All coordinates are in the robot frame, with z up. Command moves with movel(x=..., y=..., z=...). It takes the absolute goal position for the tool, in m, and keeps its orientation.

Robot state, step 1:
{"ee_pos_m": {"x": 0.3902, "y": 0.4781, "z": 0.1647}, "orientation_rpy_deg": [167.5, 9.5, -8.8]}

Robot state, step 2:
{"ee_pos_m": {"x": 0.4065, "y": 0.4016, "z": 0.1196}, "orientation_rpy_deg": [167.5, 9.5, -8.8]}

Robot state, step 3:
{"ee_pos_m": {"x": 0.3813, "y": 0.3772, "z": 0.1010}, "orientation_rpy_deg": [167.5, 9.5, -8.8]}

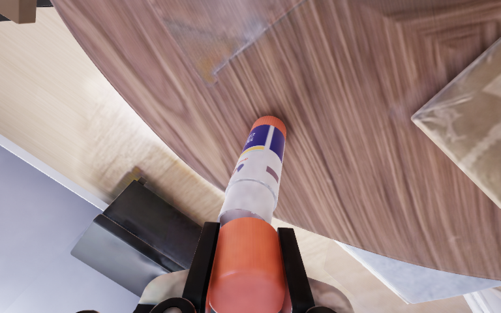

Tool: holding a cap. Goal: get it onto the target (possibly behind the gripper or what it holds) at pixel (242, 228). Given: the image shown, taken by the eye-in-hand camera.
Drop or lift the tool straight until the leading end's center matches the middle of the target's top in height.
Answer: movel(x=0.3813, y=0.3772, z=0.0963)
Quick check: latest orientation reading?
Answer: [167.5, 9.5, -8.8]
